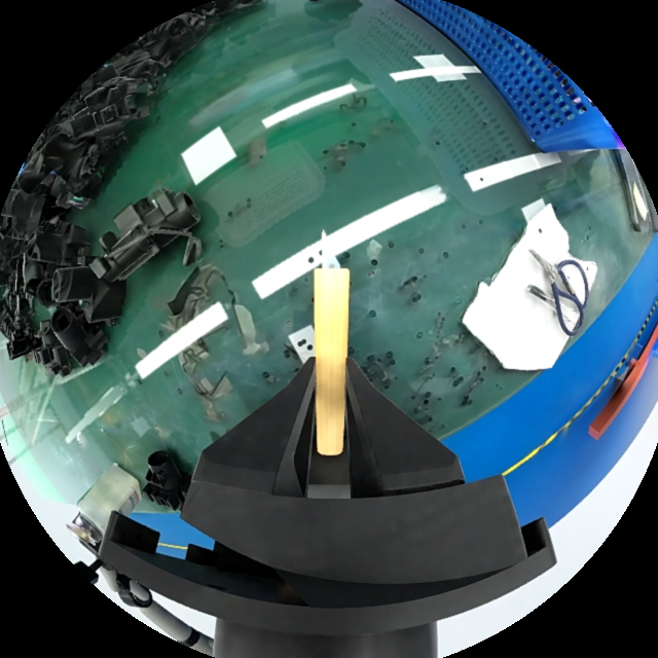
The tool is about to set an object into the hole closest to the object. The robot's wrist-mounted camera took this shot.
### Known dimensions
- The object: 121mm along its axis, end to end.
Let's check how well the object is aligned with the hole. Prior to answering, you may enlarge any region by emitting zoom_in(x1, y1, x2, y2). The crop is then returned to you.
zoom_in(260, 380, 380, 500)
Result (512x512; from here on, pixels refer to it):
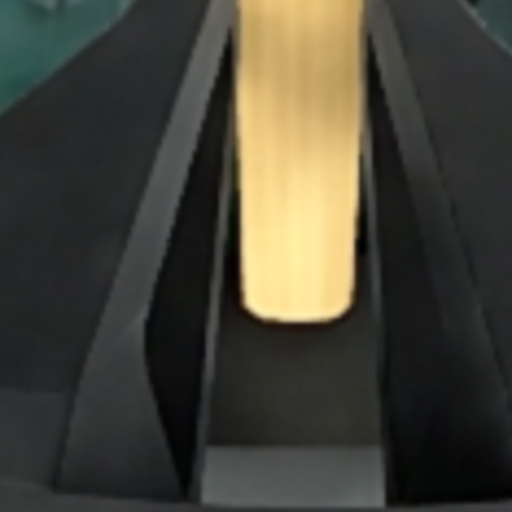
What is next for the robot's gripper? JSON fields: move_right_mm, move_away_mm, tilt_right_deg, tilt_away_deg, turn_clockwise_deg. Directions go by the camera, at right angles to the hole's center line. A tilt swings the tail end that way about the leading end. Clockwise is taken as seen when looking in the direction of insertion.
{"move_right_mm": 0.1, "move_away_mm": 2.2, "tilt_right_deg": -2, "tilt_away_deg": -16, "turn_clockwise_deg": 0}
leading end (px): [297, 308]
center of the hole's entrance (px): [297, 304]
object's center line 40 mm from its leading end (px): [300, 70]
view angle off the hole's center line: 29 deg
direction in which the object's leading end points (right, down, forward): [-0.01, 0.96, 0.26]
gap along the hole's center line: 3 mm
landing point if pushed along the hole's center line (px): [297, 317]
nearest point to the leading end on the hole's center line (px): [297, 295]
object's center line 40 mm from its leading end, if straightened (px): [292, 135]
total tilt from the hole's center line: 16 deg
